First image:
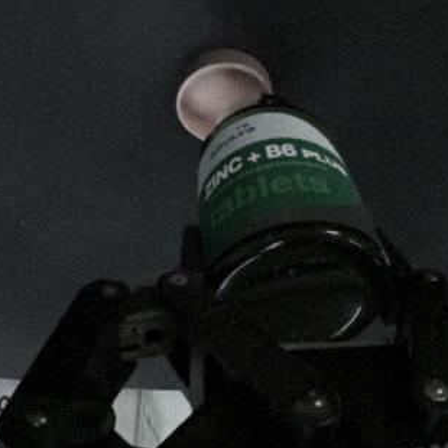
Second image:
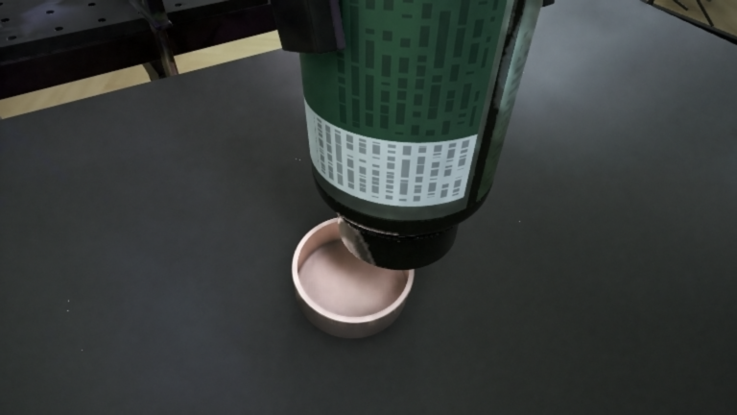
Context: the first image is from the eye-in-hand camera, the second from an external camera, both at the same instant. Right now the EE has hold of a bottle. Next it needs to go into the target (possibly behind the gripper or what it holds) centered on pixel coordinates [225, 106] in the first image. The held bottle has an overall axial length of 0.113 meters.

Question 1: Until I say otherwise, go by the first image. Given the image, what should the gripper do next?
Swing the bottle's rear end 2° left and 9° away from the camera, pivoting on its leading end. Move the bottle 16.8 mm left and 5.8 mm toward the camera. Then slide it straight in.
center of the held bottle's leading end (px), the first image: (260, 135)
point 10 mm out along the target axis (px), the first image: (225, 116)
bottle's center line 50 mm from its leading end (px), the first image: (274, 192)
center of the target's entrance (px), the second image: (353, 264)
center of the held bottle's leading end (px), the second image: (397, 224)
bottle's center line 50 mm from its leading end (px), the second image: (405, 114)
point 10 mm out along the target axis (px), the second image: (354, 251)
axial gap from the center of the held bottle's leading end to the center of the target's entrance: 21.4 mm
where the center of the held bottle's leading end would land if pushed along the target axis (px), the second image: (390, 253)
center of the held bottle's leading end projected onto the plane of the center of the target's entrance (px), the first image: (257, 112)
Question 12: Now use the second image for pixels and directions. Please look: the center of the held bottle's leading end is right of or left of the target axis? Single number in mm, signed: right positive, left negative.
15.5
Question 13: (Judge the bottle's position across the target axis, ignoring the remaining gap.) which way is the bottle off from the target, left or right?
right
